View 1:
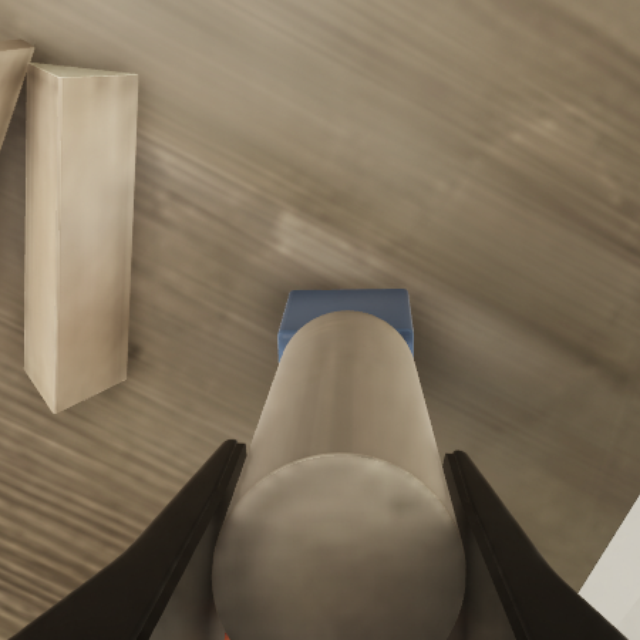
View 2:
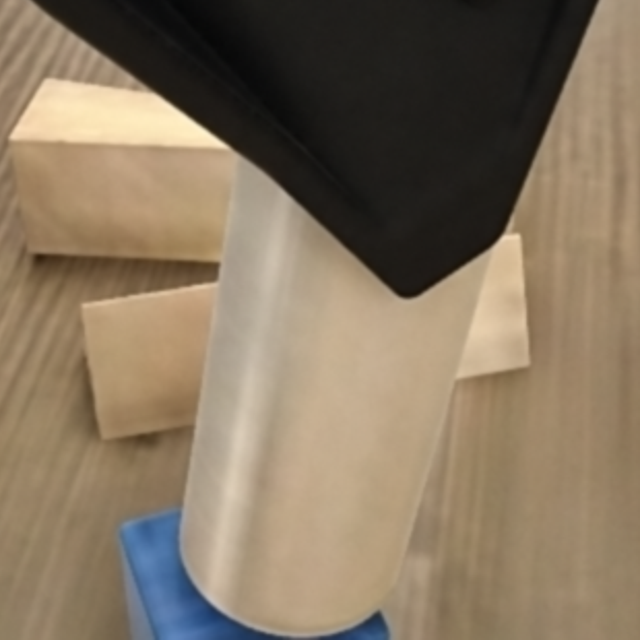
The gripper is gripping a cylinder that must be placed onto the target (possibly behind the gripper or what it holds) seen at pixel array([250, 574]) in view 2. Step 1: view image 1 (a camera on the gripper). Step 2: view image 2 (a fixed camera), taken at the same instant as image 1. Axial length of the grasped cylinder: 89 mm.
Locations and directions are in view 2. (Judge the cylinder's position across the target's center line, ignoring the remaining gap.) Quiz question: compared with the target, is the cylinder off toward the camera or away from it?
Away from it
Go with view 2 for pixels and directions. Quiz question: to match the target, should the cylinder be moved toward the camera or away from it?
Toward it
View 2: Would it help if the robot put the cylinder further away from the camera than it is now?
No
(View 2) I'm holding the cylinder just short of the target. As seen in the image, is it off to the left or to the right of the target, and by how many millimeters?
To the right, 5.3 mm
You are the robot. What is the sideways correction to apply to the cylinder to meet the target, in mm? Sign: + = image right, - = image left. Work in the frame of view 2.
-5.3 mm
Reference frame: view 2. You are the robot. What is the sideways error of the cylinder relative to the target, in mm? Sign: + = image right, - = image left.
+5.3 mm
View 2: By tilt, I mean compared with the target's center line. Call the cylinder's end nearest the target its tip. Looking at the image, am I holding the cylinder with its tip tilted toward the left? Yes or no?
Yes
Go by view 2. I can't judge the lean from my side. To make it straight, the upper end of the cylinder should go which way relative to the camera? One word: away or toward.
toward
